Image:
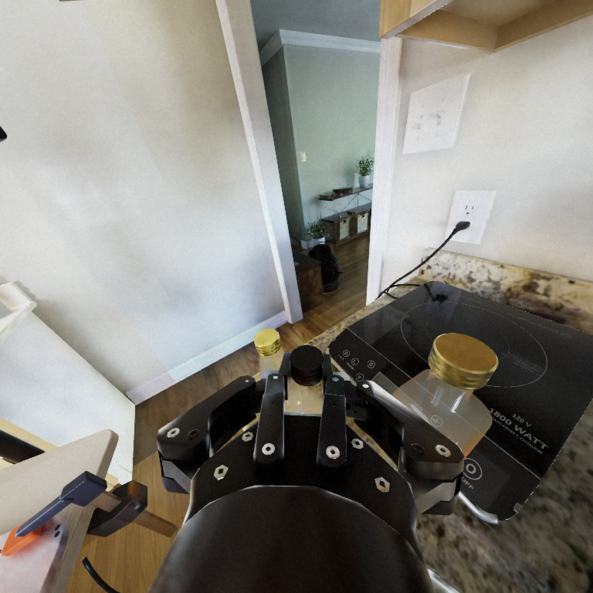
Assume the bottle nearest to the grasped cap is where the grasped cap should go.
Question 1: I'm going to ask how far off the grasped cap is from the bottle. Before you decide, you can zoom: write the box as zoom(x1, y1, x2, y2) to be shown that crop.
zoom(270, 320, 370, 420)
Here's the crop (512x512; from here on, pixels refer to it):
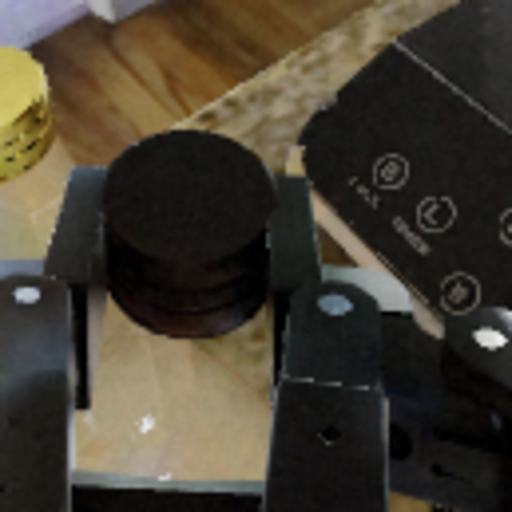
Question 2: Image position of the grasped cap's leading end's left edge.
[103, 278]
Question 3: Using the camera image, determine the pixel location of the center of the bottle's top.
[121, 341]
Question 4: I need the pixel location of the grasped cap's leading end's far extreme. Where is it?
[171, 196]
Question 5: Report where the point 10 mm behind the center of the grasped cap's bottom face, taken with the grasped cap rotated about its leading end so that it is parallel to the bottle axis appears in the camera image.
[182, 226]
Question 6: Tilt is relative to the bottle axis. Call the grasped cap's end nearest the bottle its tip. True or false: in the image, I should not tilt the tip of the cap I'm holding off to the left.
True
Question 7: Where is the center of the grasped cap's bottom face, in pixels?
[189, 263]
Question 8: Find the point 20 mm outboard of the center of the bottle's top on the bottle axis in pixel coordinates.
[104, 276]
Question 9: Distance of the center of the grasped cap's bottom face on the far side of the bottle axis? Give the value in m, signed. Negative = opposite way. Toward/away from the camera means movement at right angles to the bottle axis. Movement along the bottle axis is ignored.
-0.0048
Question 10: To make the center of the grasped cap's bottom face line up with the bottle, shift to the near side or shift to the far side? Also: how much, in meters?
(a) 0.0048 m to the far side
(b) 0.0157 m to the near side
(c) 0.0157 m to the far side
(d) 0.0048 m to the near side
a
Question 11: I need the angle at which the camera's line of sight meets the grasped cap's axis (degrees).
37.4
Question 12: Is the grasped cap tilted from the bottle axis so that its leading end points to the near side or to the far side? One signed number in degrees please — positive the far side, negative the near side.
-0.4
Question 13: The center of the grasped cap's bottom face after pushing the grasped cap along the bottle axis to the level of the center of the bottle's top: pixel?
[204, 344]
